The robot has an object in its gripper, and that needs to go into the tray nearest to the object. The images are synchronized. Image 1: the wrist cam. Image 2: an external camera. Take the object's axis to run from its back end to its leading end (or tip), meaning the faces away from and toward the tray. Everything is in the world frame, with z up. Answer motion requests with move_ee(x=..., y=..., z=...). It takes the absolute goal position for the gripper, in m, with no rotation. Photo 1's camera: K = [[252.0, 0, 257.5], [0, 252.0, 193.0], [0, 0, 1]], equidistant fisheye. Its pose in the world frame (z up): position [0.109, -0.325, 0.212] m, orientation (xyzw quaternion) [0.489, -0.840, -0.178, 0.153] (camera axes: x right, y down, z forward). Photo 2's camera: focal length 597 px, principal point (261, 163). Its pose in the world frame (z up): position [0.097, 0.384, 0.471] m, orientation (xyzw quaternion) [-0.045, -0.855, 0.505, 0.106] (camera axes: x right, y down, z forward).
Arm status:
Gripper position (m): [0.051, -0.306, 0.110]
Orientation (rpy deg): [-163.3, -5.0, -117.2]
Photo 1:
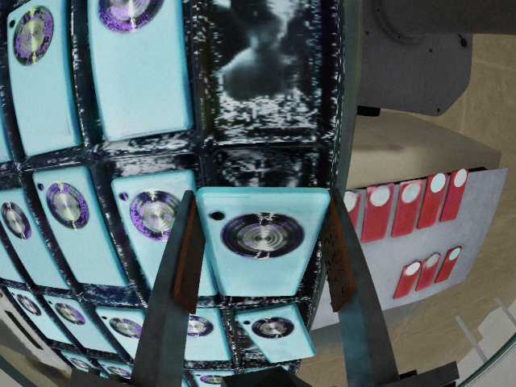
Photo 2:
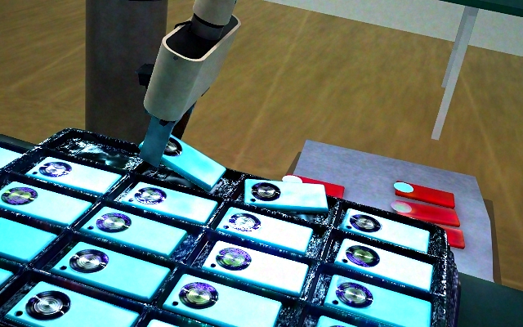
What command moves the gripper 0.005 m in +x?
move_ee(x=0.056, y=-0.306, z=0.110)
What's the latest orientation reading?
[-163.3, -5.0, -117.2]
